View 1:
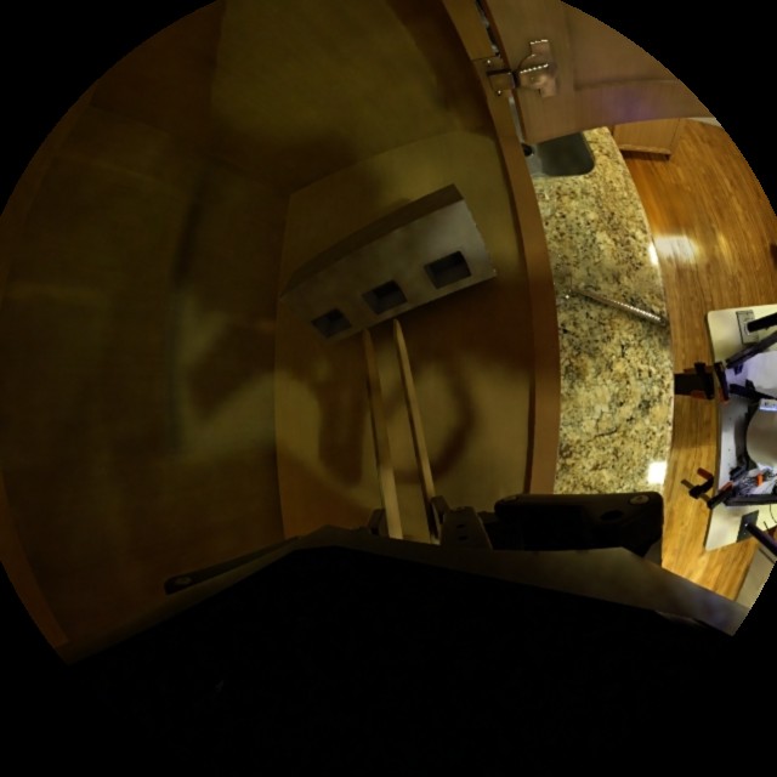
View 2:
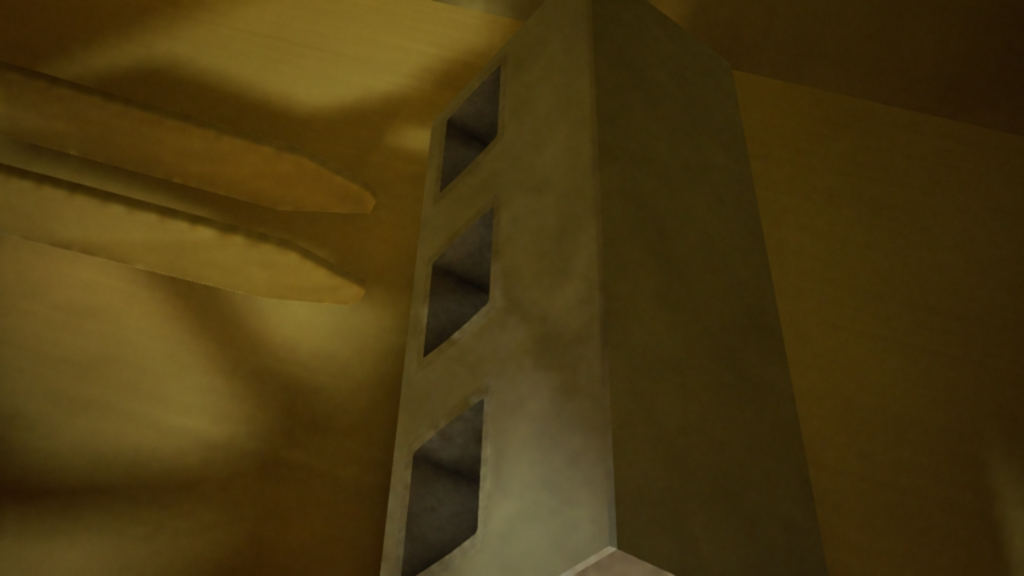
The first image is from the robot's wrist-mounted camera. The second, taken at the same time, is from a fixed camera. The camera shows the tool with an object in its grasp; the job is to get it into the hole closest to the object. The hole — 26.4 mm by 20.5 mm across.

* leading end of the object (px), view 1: [381, 326]
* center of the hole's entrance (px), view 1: [384, 298]
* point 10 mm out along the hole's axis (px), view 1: [383, 306]
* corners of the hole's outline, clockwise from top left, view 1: [360, 295], [393, 279], [408, 301], [376, 315]
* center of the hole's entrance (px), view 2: [458, 281]
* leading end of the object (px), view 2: [367, 246]
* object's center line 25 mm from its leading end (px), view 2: [241, 212]
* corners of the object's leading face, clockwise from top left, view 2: [379, 186], [367, 289], [356, 307], [368, 206]
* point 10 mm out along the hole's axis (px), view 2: [415, 257]
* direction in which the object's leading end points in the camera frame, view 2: [0.91, 0.24, 0.33]
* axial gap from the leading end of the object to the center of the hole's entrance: 15 mm
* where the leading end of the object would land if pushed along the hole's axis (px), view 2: [430, 280]
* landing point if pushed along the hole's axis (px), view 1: [382, 312]

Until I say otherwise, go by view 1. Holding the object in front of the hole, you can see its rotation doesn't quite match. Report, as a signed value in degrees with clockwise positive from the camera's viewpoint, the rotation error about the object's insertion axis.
+9.2 degrees

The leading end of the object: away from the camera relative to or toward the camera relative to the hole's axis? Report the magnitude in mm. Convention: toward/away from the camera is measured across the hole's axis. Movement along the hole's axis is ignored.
13 mm away

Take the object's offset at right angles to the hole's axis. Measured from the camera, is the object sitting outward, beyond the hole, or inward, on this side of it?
Outward

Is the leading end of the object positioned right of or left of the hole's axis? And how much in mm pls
0 mm

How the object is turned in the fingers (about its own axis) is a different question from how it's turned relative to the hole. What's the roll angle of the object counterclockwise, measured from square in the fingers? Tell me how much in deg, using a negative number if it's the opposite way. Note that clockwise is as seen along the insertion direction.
14.1

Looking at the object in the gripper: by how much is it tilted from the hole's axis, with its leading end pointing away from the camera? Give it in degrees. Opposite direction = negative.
-9.4

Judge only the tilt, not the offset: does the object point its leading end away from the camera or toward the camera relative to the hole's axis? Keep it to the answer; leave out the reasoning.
toward

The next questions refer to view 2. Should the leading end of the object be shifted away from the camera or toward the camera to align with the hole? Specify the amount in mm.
13 mm toward

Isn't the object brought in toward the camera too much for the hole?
No
